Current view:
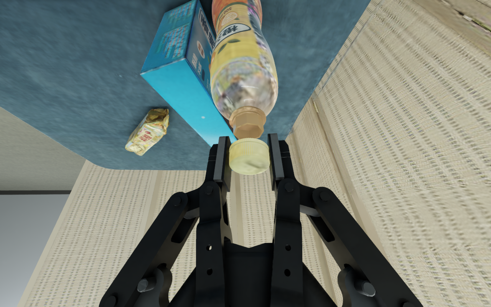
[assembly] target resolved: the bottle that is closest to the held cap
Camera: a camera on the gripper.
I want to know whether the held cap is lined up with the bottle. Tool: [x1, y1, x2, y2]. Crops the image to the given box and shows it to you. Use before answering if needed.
[200, 90, 300, 190]
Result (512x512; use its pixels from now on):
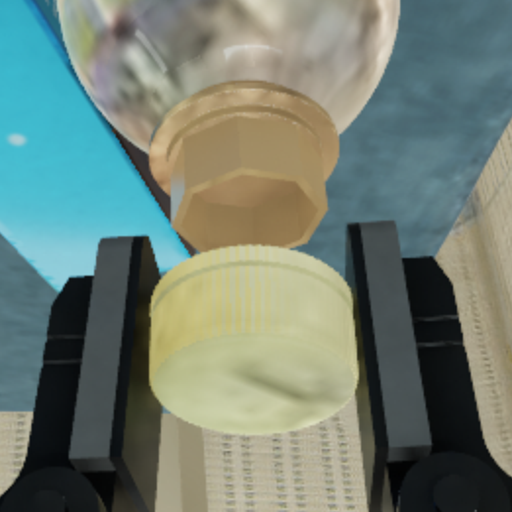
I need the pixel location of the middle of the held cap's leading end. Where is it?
(252, 309)
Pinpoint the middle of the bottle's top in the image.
(249, 218)
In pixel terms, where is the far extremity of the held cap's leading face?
(255, 362)
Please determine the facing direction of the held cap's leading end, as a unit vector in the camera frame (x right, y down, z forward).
[0.01, -0.83, 0.56]
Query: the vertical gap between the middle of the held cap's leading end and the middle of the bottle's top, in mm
16 mm
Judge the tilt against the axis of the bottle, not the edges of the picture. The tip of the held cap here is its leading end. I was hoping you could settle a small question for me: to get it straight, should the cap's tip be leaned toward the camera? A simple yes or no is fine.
Yes
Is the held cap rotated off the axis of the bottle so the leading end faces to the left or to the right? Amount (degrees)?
right, 3°
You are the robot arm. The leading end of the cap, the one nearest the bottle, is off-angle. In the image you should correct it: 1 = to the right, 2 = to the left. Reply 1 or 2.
2
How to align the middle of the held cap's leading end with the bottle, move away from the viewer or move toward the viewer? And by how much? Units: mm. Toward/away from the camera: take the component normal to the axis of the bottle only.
toward, 1 mm
